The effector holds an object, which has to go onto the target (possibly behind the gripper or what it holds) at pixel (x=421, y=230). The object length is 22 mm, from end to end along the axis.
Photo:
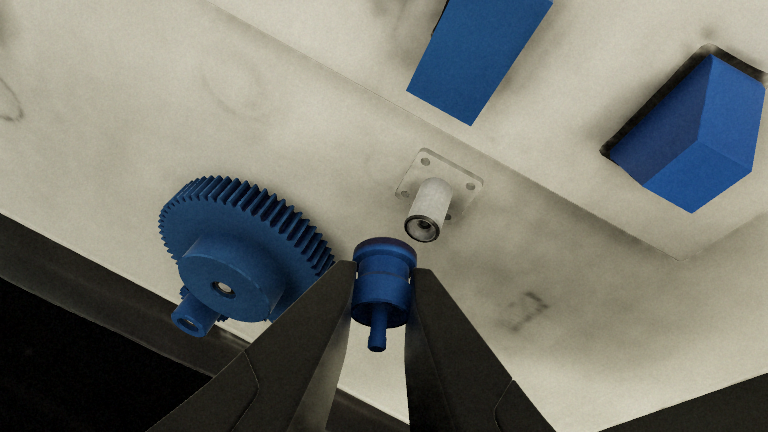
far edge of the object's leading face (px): (378, 270)
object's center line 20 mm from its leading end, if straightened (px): (352, 327)
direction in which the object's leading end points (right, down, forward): [0.08, -0.78, 0.62]
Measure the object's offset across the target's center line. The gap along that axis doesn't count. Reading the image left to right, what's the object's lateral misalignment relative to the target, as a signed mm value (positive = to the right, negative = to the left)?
-5.4 mm
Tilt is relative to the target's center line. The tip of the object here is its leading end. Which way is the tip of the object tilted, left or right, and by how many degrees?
Left, 15.3 degrees
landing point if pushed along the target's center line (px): (394, 233)
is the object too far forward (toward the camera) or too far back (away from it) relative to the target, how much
too far back, 4.4 mm
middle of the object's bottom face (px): (385, 254)
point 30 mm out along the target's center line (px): (378, 341)
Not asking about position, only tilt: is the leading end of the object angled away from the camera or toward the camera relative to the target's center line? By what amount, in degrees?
toward, 4.8°
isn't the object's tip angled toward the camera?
yes
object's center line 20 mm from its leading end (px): (377, 338)
